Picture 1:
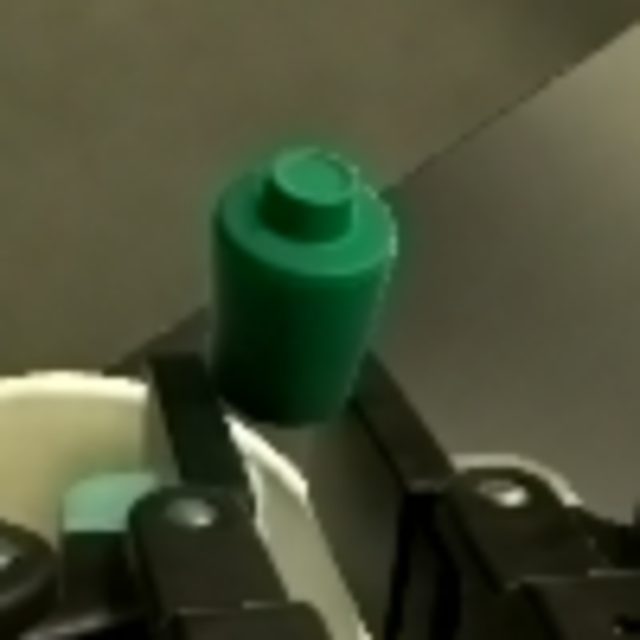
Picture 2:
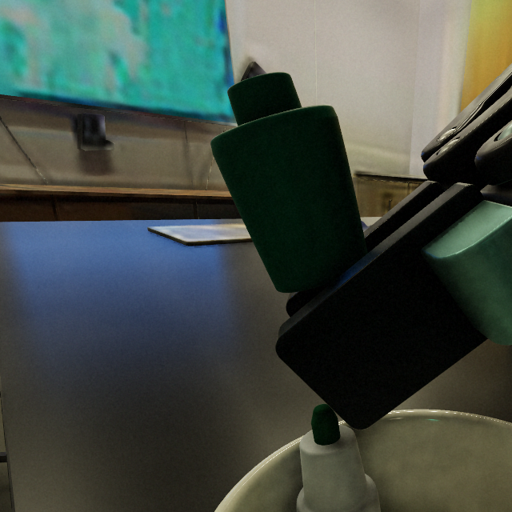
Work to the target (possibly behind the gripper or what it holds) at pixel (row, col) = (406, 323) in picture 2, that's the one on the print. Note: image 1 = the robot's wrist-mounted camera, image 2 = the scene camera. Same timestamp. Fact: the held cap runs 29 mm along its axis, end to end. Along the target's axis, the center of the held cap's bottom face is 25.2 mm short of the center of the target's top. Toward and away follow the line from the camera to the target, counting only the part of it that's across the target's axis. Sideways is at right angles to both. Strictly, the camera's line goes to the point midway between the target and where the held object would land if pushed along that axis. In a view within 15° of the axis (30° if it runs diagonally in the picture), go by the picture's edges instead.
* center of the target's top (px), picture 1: [232, 462]
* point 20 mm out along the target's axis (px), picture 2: [322, 306]
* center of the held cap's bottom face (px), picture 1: [279, 376]
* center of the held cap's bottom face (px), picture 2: [323, 274]

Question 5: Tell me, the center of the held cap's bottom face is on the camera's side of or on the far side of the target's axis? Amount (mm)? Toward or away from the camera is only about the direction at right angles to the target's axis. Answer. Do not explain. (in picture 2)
1.8 mm to the far side

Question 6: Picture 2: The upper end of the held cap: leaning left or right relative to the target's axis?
left

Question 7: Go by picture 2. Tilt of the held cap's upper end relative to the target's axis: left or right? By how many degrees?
19.7 degrees left
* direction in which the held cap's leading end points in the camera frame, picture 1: [-0.01, 0.82, 0.57]
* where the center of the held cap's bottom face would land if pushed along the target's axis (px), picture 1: [246, 463]
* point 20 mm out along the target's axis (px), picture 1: [256, 395]
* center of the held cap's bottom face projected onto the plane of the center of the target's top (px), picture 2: [324, 402]
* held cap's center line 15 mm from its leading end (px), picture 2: [290, 183]

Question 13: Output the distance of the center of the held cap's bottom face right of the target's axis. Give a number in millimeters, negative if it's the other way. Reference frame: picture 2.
0.3
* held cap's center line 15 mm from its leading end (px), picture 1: [295, 274]

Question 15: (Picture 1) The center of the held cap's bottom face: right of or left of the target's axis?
right

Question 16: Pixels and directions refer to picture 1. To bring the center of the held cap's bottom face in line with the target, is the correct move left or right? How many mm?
1.7 mm left

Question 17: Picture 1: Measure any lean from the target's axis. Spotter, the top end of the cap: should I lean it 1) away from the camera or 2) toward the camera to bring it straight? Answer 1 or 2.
2
